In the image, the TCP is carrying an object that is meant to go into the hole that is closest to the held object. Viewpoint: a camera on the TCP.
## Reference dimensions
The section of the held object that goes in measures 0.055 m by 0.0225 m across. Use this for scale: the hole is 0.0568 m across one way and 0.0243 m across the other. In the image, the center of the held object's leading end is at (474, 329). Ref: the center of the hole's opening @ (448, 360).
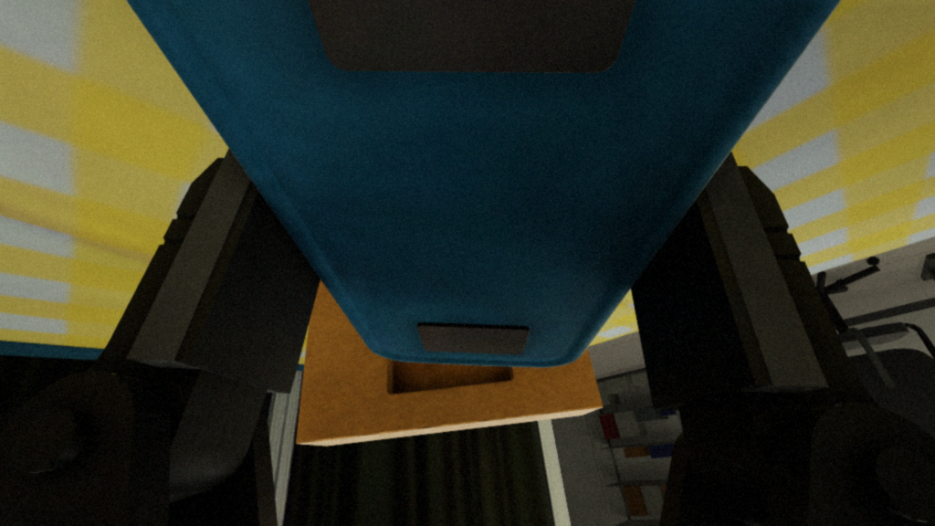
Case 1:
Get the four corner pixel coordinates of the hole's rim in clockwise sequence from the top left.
(387, 341), (505, 328), (514, 380), (387, 395)
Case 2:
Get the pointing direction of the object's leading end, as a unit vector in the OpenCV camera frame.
[0.02, 0.55, 0.83]
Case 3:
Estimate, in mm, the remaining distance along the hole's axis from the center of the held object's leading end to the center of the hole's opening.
Can't tell exactly when looking along the axis: roughly 57 to 75 mm. A look from the side would settle it.
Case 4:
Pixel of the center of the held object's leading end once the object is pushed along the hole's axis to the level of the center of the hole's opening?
(474, 373)
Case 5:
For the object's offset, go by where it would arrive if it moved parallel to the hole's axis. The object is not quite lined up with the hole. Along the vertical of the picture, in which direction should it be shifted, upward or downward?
Upward
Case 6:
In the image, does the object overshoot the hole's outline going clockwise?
Yes.
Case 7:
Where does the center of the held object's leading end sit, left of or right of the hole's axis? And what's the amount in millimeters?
Right, 11.5 mm
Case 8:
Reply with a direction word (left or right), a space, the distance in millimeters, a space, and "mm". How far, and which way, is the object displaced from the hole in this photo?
right 11.5 mm
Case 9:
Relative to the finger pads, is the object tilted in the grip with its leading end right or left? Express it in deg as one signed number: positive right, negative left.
0
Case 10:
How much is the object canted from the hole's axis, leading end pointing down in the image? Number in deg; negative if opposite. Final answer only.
5
